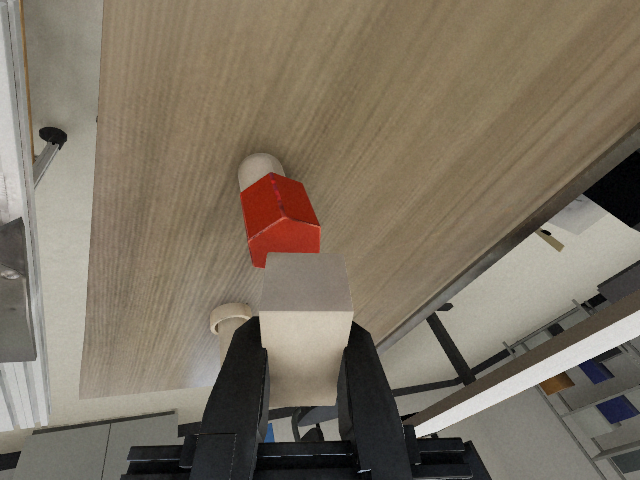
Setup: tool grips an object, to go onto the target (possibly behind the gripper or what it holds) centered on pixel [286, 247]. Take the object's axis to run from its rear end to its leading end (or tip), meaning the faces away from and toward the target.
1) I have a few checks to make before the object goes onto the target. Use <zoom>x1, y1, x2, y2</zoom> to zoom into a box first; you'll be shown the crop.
<zoom>140, 160, 380, 400</zoom>
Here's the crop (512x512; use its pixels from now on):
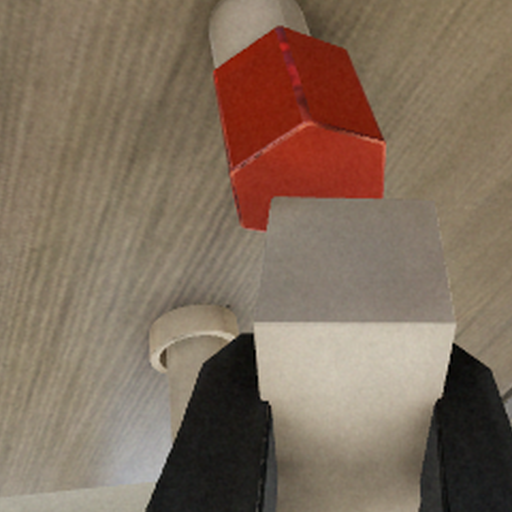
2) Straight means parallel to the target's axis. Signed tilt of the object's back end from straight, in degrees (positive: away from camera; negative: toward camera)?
-13°
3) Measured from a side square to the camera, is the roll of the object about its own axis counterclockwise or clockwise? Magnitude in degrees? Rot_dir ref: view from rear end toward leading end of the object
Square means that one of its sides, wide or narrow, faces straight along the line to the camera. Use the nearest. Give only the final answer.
2° clockwise
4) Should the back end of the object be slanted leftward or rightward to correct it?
It should be slanted rightward.
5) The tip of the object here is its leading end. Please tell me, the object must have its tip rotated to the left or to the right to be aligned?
To the left.
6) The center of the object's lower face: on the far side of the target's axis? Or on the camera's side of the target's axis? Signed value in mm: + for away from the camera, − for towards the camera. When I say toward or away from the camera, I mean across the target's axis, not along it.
-2.3
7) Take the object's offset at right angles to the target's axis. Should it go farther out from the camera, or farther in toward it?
Farther out from the camera, 2.3 mm.
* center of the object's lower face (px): (348,313)
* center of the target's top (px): (312,186)
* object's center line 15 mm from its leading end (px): (349,374)
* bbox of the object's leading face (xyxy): [271, 194, 435, 401]
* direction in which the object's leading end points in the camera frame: [-0.05, -0.59, 0.80]
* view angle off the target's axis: 49°
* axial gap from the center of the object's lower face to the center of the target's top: 39.0 mm
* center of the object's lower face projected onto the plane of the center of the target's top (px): (311,180)
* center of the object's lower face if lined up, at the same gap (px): (349,318)
